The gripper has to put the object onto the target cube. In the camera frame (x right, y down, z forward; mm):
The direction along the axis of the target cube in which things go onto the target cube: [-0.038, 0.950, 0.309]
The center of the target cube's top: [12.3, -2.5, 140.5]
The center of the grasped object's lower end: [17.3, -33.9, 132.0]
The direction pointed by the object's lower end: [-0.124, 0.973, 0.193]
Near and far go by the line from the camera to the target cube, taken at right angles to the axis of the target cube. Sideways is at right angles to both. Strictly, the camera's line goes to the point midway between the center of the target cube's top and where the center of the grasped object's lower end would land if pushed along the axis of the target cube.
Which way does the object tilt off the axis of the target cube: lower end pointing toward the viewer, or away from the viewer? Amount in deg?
Toward, 7°
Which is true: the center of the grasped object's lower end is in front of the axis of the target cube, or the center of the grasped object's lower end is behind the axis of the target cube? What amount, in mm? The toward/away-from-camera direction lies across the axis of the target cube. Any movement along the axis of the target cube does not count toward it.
Behind, 2.0 mm
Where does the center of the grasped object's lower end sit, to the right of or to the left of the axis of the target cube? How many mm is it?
Right, 3.5 mm
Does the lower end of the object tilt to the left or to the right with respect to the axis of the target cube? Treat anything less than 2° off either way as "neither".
Left
